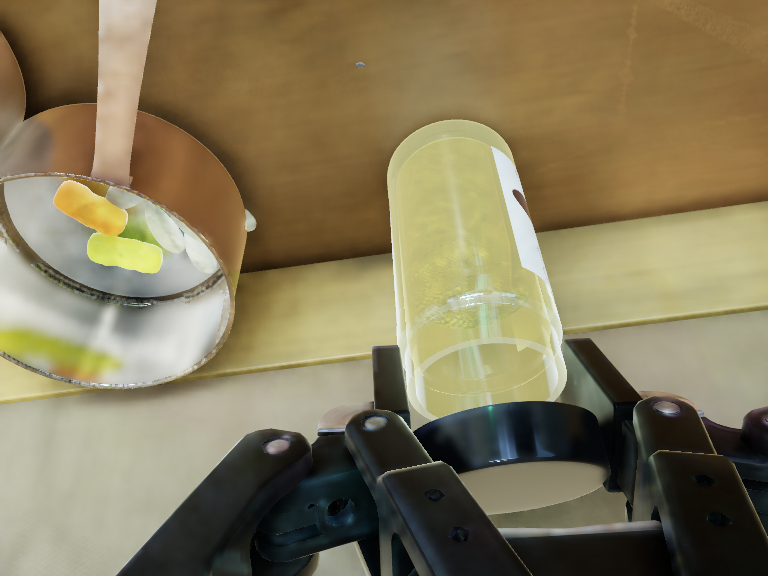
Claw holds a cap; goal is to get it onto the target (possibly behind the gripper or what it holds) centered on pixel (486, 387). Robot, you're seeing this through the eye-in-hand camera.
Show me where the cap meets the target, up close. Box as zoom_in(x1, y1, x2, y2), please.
zoom_in(330, 240, 650, 560)
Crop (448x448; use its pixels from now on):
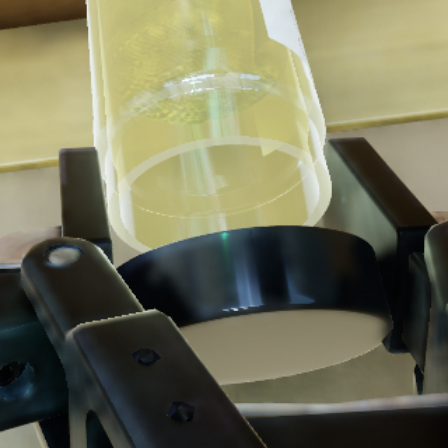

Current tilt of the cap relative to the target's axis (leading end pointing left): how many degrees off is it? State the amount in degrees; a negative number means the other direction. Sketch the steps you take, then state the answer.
Leading end at [236, 277]
10 mm back along its center line: [247, 339]
If it were straight, that would be at [246, 334]
The difference has a component of 0.4 px right
At about 6.5 px/mm, that's 0.4 / 6.5 = 0.1 mm
Its back end leans asin(0.1 / 10) = 1° that way, so its leading end points left
Answer: 1

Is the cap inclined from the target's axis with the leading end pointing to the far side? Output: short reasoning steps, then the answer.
Leading end at [236, 277]
10 mm back along its center line: [247, 339]
If it were straight, that would be at [246, 334]
The difference has a component of 5.7 px to the far side
At about 2.91 px/mm, that's 5.7 / 2.91 = 2.0 mm
Its back end leans asin(2.0 / 10) = 12° that way, so its leading end points to the near side
Answer: no
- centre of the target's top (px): [219, 205]
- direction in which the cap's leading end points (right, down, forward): [-0.08, -0.85, 0.53]
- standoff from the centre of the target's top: 14.0 mm
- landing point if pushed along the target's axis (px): [223, 205]
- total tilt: 11°
